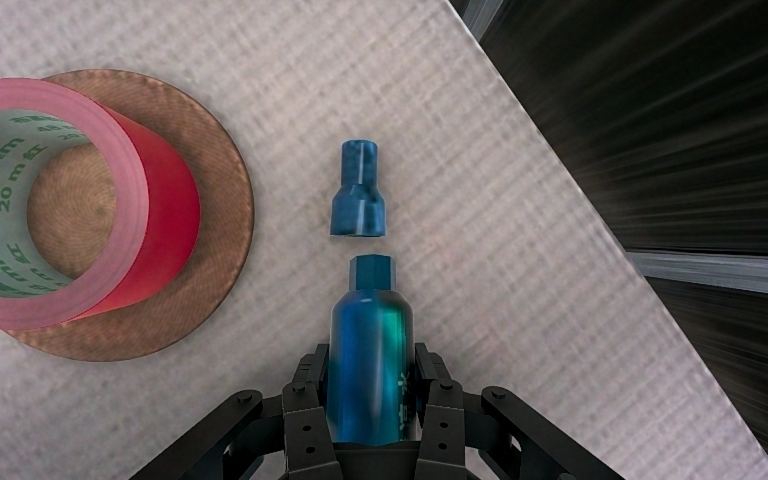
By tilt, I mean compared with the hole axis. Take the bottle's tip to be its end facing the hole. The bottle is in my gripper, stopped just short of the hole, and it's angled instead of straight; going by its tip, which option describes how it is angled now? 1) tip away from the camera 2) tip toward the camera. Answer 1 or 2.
1
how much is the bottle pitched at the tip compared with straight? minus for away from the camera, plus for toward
-20°
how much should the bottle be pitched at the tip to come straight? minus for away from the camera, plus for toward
+20°
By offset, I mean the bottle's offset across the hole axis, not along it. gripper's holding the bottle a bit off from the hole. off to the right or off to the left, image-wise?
to the right
